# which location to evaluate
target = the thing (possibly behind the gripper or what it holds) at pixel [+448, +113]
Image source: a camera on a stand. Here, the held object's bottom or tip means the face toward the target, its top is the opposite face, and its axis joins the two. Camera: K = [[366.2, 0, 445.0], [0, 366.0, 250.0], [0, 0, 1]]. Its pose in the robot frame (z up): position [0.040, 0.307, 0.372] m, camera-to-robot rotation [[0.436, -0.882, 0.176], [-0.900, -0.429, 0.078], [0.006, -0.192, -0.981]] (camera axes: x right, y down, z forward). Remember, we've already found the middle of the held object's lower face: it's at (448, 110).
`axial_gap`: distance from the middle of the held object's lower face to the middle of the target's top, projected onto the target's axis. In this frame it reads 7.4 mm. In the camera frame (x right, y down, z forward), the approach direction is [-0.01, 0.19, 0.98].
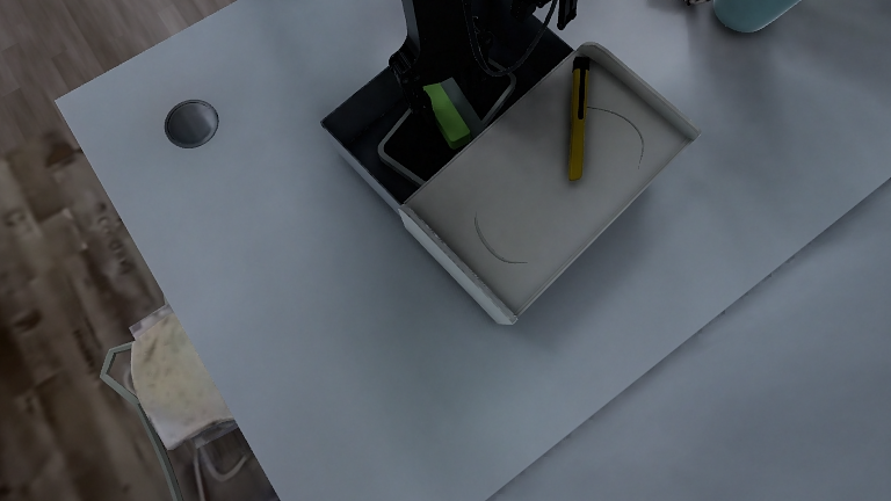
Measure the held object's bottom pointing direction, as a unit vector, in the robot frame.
[-0.05, -0.08, -1.00]
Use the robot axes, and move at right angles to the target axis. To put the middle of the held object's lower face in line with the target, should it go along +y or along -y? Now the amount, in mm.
0.6 mm +y
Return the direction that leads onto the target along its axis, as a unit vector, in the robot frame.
[0.00, 0.00, -1.00]
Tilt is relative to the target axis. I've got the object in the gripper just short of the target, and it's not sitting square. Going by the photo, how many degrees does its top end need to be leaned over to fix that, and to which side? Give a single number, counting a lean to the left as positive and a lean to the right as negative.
-3°
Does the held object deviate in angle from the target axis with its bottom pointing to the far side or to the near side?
near side
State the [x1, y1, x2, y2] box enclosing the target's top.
[372, 40, 521, 192]
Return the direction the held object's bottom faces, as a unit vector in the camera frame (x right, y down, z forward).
[0.05, 0.27, 0.96]
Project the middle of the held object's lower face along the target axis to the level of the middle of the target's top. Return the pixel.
(448, 114)
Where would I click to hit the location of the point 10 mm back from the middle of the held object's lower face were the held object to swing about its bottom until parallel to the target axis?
(448, 104)
